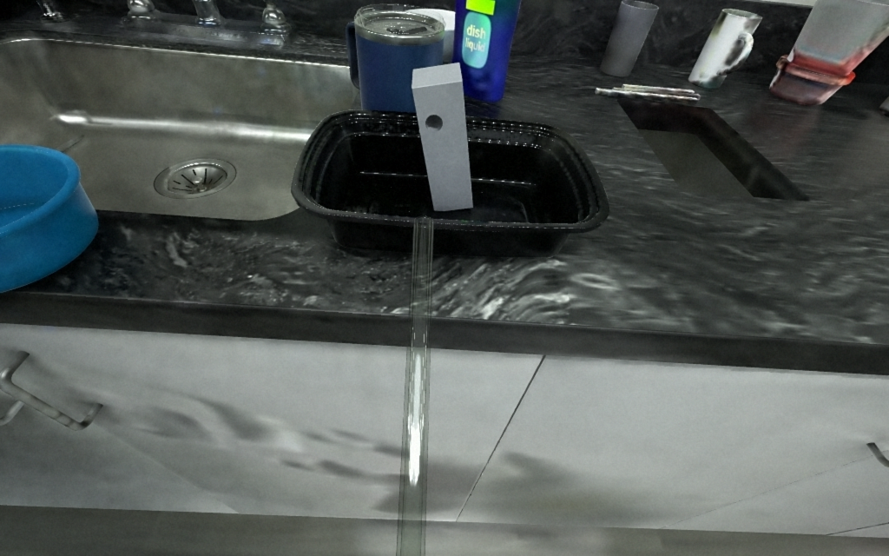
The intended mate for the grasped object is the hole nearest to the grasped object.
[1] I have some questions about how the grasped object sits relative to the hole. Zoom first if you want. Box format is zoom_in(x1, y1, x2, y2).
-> zoom_in(310, 100, 540, 330)
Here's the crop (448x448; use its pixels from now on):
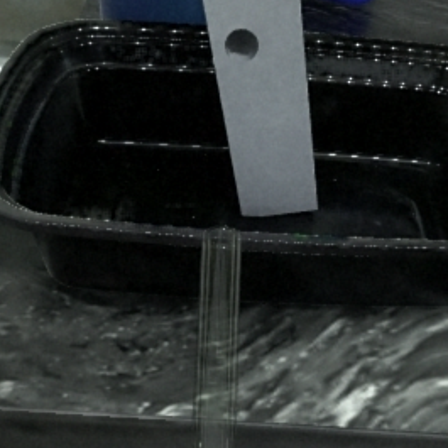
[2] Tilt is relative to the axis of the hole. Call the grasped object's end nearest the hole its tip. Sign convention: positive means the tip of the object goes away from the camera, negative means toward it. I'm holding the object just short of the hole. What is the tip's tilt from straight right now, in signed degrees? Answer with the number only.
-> -20
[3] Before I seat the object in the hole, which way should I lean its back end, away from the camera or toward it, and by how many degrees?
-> Toward the camera, by 20 degrees.
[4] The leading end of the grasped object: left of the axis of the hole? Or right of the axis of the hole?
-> left
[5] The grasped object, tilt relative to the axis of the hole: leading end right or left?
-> right
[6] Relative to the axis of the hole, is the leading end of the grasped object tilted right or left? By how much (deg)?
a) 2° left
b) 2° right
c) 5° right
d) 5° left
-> b
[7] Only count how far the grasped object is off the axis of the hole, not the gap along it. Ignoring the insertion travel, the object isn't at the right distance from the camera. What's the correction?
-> Move it farther from the camera.
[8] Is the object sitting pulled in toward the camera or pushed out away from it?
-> Pulled in toward the camera, 2 mm.
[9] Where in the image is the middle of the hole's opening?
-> (241, 45)
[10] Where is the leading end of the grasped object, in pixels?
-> (221, 235)
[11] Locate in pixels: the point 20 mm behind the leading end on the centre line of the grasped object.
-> (219, 304)
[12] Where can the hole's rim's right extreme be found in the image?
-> (258, 46)
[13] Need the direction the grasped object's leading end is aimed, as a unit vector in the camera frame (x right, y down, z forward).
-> [0.01, -0.92, 0.39]
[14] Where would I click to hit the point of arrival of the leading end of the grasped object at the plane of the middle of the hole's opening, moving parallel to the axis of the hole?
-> (223, 39)
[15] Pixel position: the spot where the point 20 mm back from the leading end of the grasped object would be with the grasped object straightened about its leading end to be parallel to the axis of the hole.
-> (221, 288)
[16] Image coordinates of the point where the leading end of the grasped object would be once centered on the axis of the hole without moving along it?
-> (246, 242)
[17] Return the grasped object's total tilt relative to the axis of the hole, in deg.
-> 20
